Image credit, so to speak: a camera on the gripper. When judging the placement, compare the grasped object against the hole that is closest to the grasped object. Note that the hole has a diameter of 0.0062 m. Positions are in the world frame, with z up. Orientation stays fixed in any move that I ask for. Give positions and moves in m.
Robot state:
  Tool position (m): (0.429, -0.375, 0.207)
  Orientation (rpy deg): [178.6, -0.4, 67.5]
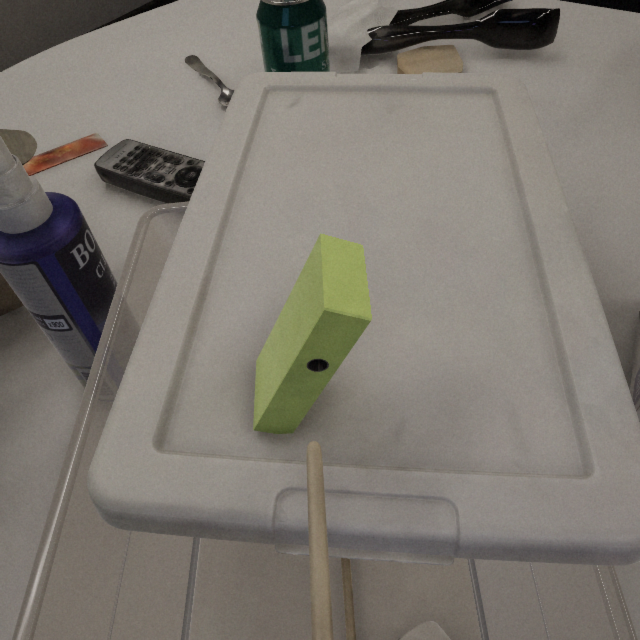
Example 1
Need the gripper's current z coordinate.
0.207
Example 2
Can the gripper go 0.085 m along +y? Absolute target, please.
(0.429, -0.290, 0.207)
